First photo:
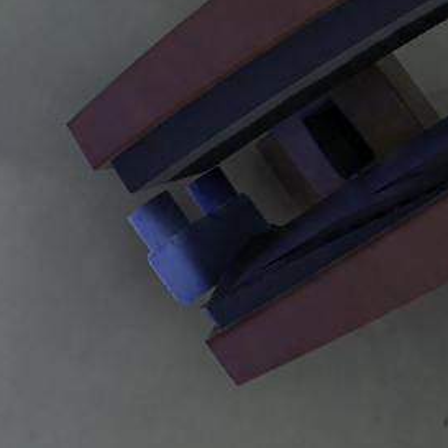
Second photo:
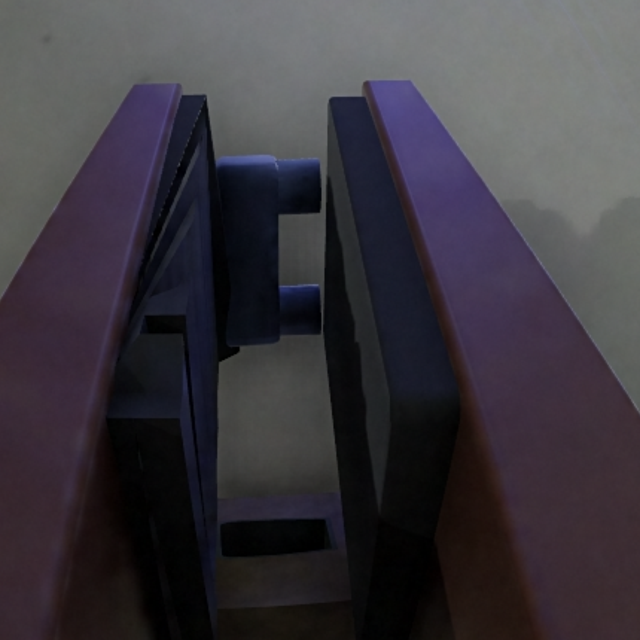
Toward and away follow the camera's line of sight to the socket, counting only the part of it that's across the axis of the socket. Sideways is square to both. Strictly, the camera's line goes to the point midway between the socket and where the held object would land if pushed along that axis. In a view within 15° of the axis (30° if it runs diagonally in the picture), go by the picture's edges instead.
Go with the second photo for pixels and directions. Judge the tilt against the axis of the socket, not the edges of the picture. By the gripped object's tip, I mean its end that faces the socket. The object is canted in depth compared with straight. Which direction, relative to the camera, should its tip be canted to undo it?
Toward the camera
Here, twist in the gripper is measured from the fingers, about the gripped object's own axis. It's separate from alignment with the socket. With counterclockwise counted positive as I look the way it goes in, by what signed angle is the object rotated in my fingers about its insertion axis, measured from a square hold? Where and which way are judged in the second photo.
3°
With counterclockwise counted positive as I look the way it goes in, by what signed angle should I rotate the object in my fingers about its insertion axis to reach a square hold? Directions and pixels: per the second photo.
-3°
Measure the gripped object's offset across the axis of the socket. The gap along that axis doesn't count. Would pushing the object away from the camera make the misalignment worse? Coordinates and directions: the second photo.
Yes
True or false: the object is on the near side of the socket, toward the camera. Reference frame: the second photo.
False
